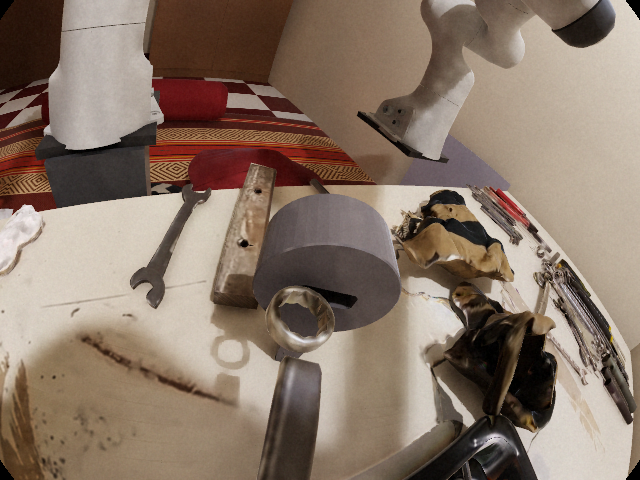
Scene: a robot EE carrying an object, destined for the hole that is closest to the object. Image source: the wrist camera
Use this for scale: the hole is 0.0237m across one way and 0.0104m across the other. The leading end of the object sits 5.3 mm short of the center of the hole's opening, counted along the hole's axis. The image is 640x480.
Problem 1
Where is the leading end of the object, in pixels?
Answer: [305, 292]

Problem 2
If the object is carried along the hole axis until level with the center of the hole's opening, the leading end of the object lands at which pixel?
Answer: [306, 280]

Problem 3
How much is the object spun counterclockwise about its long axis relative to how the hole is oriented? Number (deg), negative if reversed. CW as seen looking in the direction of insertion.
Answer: -5.4

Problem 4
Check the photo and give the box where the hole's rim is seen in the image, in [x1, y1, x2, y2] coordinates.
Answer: [294, 283, 359, 310]

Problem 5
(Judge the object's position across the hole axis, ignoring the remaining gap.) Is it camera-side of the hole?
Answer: Yes.

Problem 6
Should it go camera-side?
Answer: No.

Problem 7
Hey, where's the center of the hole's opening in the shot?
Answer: [326, 298]

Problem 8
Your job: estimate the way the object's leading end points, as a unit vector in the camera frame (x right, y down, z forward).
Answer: [0.12, -0.67, 0.73]

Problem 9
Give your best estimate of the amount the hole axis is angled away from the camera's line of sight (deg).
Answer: 55.1 degrees
